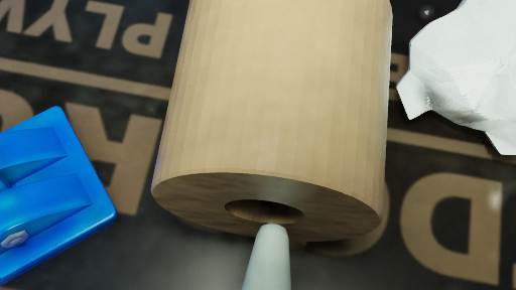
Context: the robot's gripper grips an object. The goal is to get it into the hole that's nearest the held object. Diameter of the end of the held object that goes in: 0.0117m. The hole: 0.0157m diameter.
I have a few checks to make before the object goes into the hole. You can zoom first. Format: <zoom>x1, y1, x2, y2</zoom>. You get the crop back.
<zoom>190, 100, 380, 290</zoom>
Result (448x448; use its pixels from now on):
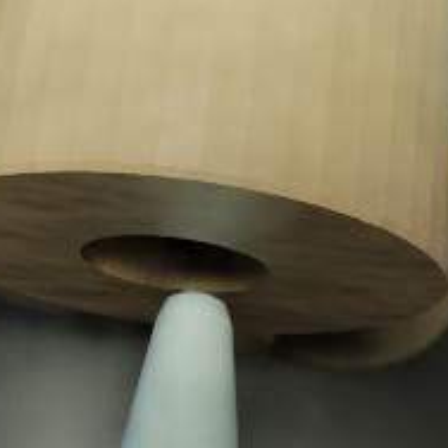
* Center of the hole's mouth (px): (175, 265)
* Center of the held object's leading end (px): (197, 294)
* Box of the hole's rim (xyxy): [80, 235, 271, 292]
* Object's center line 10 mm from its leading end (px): (184, 410)

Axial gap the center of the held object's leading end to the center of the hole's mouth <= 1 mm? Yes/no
Yes
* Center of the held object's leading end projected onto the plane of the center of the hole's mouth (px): (197, 292)
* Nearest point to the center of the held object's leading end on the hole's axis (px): (175, 268)

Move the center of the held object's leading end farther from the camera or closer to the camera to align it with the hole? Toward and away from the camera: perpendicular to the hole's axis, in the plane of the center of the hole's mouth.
Closer

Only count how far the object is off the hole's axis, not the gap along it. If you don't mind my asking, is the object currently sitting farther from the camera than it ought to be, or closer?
farther
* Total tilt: 1°
